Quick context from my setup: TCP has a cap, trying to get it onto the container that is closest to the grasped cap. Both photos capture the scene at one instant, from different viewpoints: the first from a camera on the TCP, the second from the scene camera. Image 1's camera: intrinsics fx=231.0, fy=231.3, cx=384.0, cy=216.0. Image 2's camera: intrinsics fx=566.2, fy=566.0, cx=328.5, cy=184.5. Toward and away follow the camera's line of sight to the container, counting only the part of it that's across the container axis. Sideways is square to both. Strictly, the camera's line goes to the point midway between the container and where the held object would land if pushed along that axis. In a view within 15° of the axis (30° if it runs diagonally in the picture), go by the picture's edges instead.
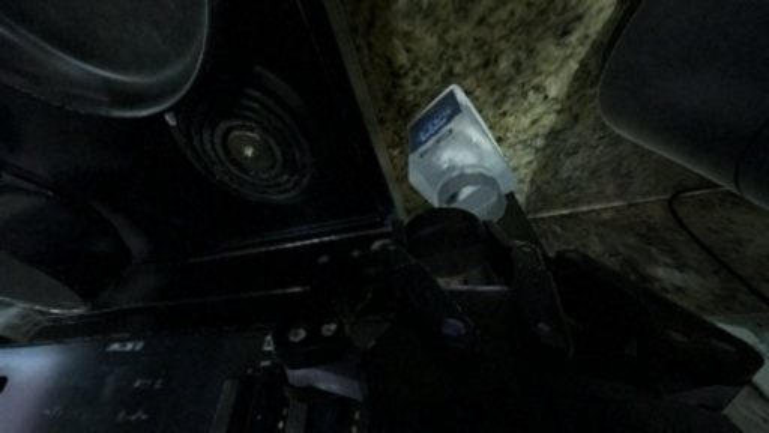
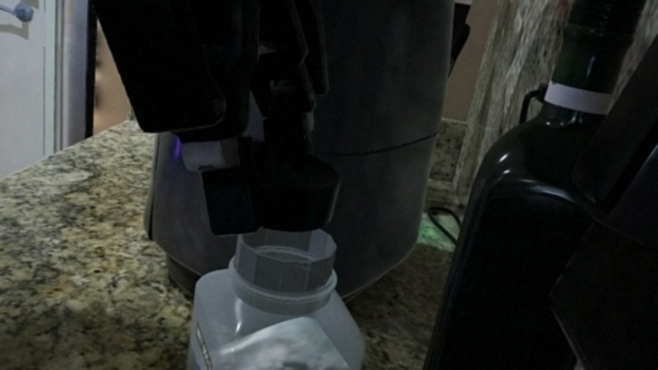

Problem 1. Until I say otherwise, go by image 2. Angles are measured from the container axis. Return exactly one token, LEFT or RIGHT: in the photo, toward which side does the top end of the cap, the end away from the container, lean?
RIGHT
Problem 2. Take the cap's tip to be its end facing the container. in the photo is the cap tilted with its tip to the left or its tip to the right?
left
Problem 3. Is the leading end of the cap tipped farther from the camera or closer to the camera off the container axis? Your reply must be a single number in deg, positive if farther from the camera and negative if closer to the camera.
1
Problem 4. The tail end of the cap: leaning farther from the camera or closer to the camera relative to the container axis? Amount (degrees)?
closer, 1 degree
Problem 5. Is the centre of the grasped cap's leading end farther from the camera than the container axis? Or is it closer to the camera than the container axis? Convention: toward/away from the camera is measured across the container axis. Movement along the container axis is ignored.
closer
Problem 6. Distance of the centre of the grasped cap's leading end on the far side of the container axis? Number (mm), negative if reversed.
-24.3
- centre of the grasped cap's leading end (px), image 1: [441, 234]
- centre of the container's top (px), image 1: [472, 210]
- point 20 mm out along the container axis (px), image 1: [478, 228]
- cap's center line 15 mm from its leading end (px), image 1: [444, 252]
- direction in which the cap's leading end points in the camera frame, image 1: [0.05, -0.74, 0.68]
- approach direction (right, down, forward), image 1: [0.07, -0.68, 0.73]
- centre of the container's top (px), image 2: [287, 238]
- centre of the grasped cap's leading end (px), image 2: [270, 202]
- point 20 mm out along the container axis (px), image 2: [293, 202]
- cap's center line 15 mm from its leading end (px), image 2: [277, 171]
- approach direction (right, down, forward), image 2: [-0.17, 0.93, 0.33]
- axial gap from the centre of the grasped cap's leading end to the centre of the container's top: 27.5 mm
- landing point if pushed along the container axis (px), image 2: [262, 257]
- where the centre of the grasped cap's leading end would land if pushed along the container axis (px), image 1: [437, 208]
